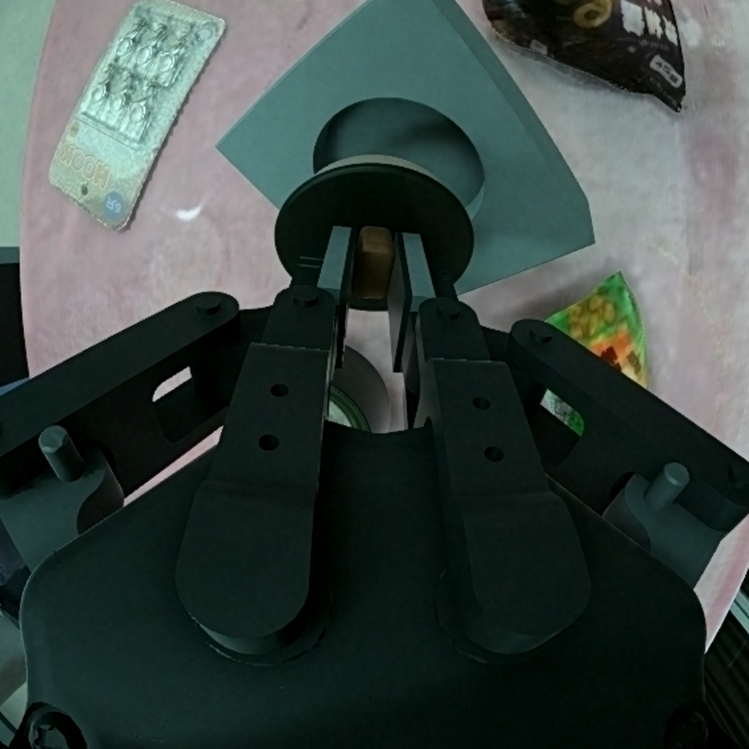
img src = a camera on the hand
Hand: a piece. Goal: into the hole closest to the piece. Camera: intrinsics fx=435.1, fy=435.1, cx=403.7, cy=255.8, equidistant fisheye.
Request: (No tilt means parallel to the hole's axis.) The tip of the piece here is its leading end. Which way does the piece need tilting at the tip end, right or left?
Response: Right

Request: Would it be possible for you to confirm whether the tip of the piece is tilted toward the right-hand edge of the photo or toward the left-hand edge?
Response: It is tilted toward the left-hand edge.

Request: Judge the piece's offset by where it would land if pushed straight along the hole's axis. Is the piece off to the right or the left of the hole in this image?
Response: The left

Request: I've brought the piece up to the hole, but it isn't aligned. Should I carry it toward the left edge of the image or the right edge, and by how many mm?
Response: The right edge, 0.8 mm
